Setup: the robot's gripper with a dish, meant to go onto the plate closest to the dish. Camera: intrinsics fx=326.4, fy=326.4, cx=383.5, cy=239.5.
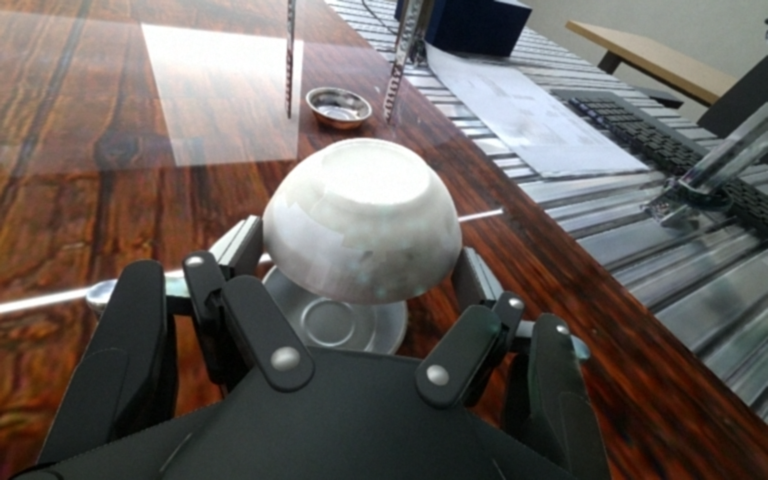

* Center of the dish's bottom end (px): (366, 221)
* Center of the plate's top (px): (335, 302)
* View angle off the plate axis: 32°
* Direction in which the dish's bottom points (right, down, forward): [-0.15, 0.69, 0.70]
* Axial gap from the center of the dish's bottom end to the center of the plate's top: 2.89 cm
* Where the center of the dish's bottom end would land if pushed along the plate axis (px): (356, 257)

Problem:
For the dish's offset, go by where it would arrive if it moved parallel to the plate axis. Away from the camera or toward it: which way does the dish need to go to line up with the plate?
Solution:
toward

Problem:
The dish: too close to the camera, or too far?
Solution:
Too far

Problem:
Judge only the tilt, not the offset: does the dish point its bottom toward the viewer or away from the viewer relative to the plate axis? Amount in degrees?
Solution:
Toward, 1°

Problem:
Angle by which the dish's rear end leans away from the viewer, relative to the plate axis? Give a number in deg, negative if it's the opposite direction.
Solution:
1

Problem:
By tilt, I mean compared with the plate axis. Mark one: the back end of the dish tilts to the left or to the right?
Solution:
left

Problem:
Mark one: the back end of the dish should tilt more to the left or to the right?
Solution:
right
